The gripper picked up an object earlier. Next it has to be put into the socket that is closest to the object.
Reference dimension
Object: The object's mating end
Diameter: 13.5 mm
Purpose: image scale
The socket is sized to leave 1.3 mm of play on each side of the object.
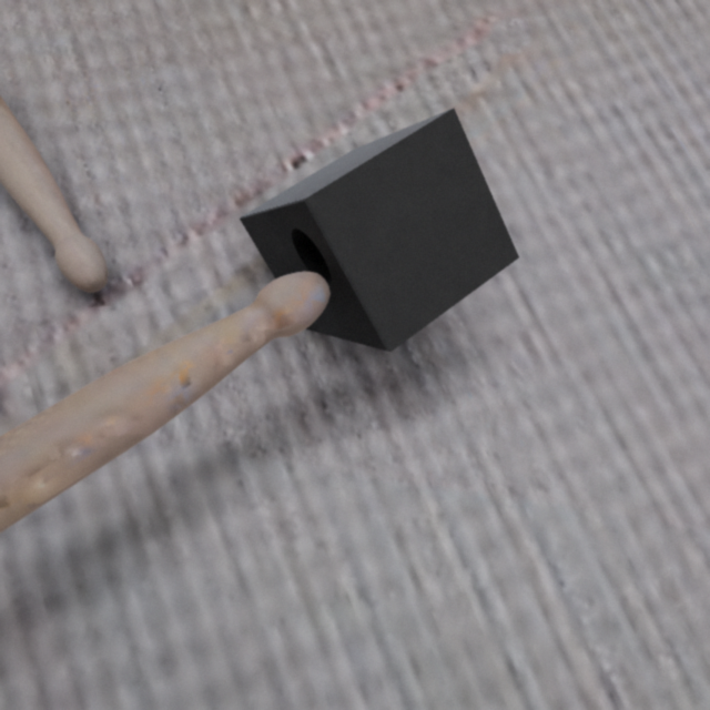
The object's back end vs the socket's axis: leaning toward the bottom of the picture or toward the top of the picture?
Up

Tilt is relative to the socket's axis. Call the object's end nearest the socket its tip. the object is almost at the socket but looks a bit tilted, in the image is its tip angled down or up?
its tip is angled down.

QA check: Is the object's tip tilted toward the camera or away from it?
The tip is tilted 7° away from the camera.

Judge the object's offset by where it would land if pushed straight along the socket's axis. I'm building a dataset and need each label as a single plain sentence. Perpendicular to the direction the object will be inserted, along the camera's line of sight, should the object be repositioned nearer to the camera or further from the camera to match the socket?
It should be repositioned further from the camera.

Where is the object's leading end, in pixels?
[324, 283]

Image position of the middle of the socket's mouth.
[311, 257]

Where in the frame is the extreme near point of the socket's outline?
[319, 251]

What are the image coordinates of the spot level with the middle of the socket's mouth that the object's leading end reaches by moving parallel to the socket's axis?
[332, 277]

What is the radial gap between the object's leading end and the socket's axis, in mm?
8.7 mm
